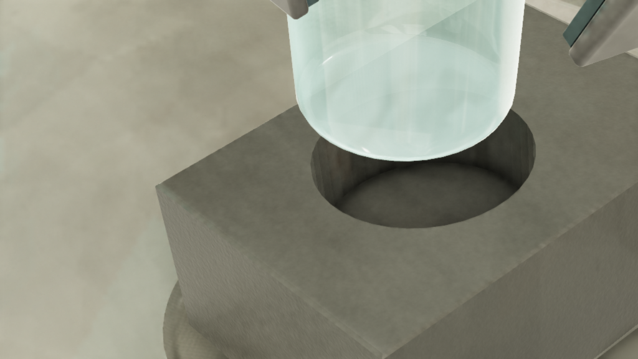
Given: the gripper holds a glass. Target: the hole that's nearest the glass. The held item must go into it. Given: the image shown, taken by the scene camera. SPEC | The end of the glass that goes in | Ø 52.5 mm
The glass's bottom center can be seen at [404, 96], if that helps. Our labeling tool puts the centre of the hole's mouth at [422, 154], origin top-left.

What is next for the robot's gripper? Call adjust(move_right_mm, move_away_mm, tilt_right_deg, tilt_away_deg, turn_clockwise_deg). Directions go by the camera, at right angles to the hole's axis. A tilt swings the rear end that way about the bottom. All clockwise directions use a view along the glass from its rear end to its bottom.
adjust(2.7, -5.5, -5, 2, 0)
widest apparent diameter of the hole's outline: 225 px
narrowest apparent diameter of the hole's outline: 138 px
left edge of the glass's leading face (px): [298, 100]
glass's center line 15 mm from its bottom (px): [404, 43]
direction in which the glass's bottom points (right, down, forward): [0.04, 0.76, 0.65]
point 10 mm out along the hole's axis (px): [418, 120]
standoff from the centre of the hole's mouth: 13 mm
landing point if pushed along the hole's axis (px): [409, 141]
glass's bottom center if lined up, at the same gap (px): [417, 108]
